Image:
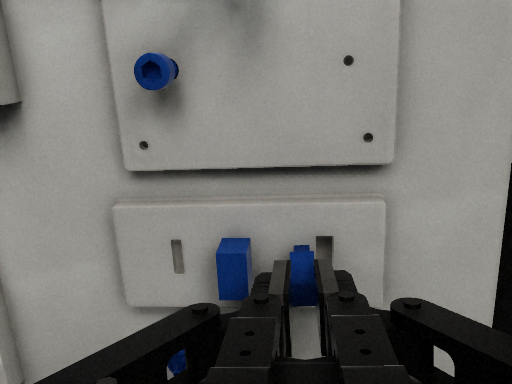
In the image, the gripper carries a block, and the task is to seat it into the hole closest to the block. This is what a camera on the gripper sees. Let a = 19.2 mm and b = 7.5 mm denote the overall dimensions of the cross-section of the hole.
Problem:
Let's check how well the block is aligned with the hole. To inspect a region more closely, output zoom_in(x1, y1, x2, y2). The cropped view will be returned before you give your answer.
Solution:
zoom_in(250, 220, 350, 320)
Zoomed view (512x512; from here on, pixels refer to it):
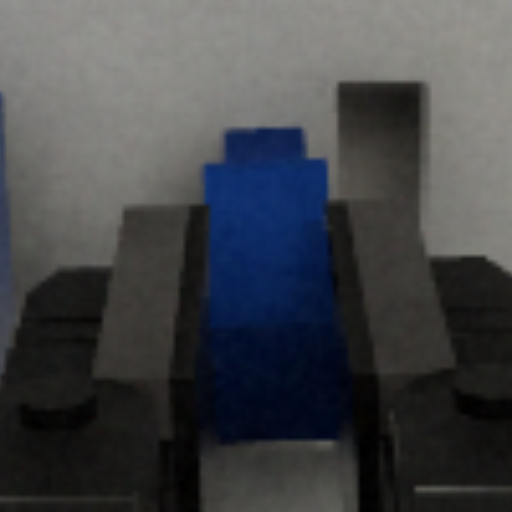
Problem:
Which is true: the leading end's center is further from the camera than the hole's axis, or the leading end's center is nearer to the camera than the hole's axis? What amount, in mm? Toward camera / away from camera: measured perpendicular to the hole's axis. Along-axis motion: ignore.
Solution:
2.9 mm further
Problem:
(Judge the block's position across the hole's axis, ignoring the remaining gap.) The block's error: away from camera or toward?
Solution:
Away from the camera.
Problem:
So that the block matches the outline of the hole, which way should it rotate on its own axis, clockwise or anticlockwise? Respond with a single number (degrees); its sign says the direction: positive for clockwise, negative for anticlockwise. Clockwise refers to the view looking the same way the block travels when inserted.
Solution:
1
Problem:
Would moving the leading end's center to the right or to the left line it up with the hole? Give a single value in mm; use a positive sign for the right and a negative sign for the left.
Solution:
9.7
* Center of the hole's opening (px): (383, 190)
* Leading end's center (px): (269, 229)
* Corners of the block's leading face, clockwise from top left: (223, 130), (304, 126), (315, 326), (236, 328)
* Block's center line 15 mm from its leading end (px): (273, 314)
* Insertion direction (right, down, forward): [0.09, -0.30, 0.95]
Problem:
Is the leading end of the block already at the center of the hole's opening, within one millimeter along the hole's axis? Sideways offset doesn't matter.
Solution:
Yes
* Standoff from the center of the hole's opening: 0.2 mm
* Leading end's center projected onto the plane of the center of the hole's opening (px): (269, 228)
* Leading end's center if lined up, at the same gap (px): (383, 191)
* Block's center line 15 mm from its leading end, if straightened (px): (270, 315)
